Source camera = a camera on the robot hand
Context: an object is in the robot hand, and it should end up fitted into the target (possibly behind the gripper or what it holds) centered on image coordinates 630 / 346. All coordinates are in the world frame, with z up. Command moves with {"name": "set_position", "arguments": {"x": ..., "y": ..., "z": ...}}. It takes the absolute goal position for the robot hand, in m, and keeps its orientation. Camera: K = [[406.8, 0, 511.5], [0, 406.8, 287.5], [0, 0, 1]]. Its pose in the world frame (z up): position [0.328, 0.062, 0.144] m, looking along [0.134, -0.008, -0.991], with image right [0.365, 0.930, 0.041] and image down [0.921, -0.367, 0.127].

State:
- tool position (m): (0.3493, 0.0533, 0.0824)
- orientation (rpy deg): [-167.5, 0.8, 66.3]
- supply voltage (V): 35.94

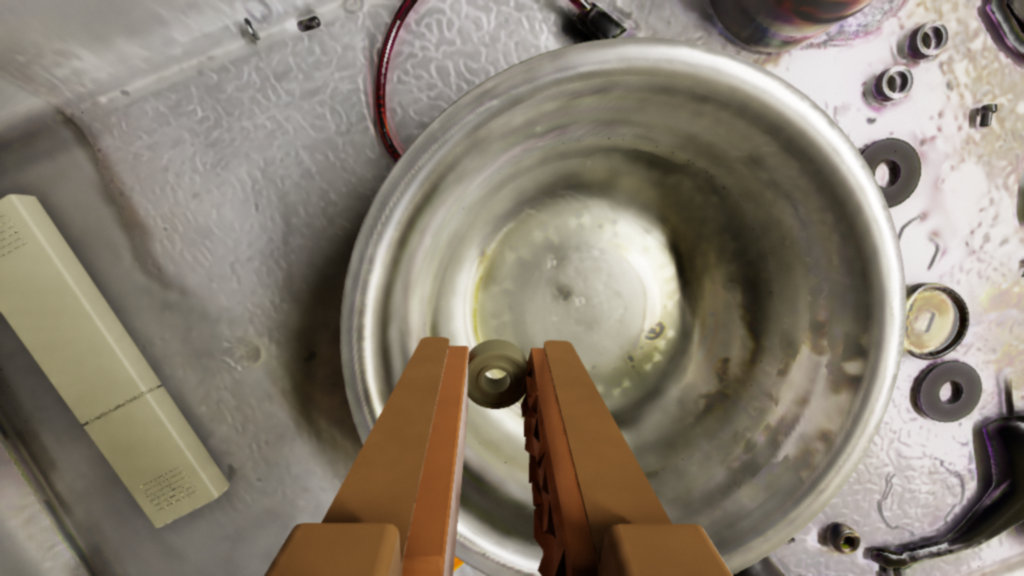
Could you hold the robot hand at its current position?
{"name": "set_position", "arguments": {"x": 0.3493, "y": 0.0533, "z": 0.0824}}
